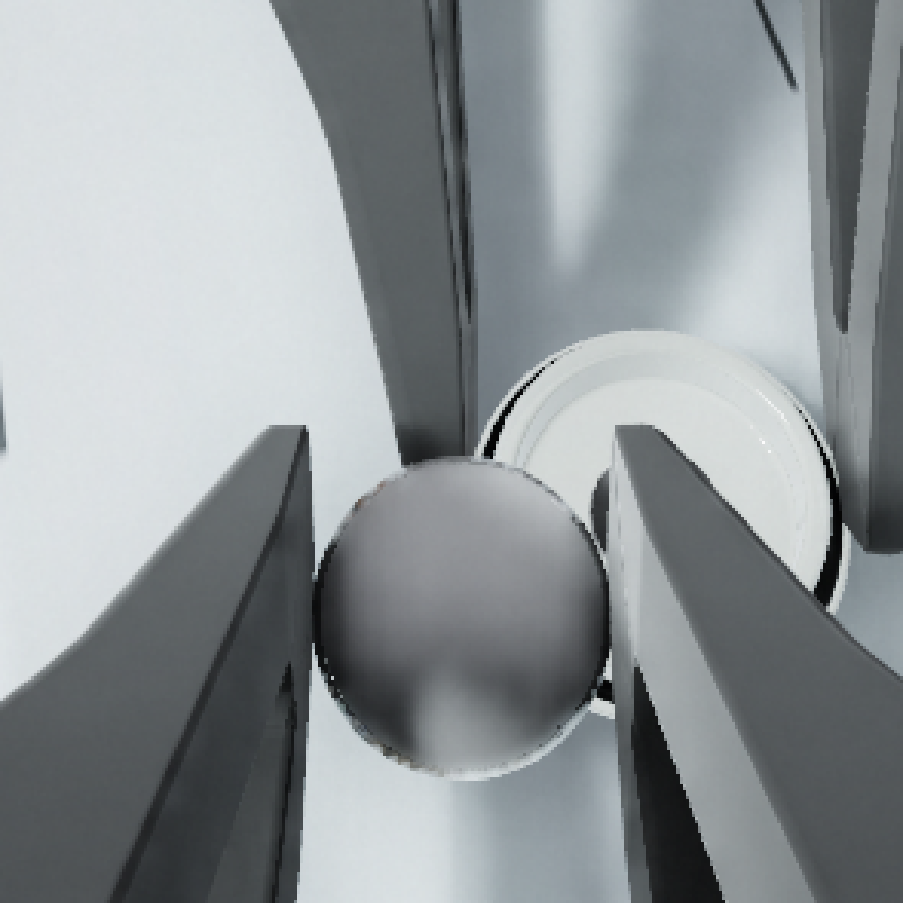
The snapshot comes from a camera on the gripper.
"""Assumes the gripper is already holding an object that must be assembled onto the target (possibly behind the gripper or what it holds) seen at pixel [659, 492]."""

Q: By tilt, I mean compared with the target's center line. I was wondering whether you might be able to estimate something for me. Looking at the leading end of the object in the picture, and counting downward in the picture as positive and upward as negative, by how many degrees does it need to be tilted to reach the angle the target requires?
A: +5.6°
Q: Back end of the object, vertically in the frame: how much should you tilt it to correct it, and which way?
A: 5.6°, up
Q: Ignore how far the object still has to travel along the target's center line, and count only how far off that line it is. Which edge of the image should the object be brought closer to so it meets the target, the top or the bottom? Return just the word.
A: top
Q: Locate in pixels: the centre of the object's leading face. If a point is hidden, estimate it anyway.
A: (461, 615)
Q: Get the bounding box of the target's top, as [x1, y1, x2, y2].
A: [489, 327, 831, 676]
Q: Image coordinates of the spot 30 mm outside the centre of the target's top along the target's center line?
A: (684, 360)
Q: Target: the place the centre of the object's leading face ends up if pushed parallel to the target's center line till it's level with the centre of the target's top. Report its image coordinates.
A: (466, 636)
